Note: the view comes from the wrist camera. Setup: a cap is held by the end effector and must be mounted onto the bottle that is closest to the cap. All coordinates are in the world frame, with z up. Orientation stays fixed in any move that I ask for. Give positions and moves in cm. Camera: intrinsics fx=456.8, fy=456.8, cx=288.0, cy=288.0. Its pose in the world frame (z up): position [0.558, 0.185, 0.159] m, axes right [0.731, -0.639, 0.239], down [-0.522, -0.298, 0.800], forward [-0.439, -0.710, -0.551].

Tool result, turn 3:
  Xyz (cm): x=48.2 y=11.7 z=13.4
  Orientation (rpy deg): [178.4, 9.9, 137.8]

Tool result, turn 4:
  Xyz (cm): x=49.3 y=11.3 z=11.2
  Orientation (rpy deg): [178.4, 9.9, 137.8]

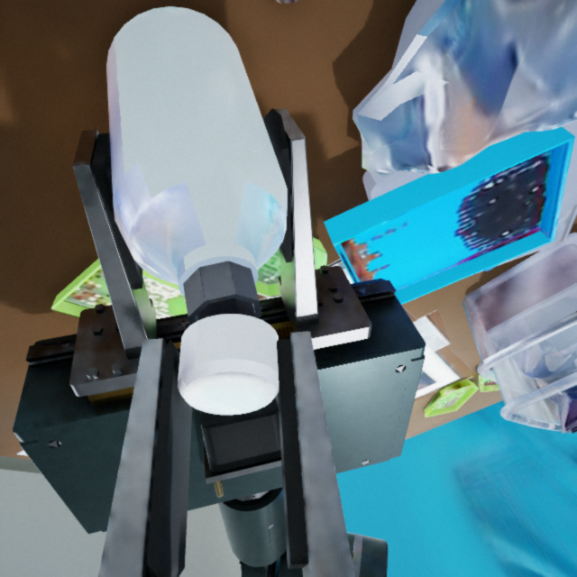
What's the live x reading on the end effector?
49.3
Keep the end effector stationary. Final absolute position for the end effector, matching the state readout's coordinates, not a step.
x=49.3 y=11.3 z=11.2
